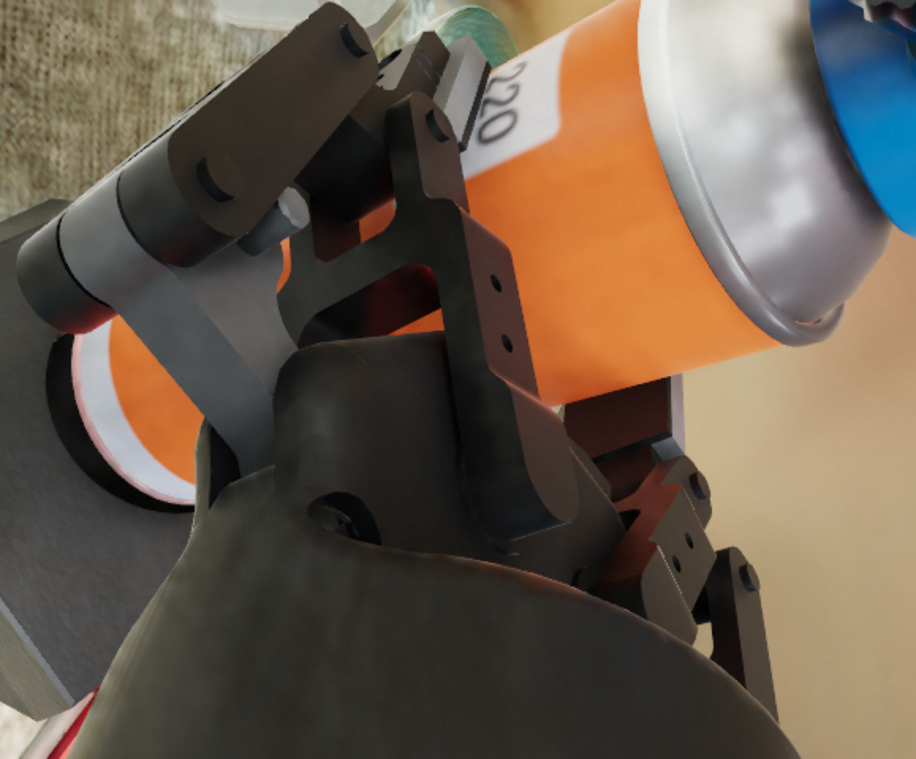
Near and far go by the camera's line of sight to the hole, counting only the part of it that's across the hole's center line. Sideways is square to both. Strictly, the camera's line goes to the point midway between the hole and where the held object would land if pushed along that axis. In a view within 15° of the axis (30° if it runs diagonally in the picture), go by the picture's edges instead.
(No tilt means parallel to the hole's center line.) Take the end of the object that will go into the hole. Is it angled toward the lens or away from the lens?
Toward the lens

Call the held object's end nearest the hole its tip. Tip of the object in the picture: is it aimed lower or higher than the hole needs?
higher

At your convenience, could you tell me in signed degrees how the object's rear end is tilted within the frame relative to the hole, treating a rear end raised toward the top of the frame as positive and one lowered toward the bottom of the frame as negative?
-13°

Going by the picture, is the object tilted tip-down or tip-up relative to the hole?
tip-up
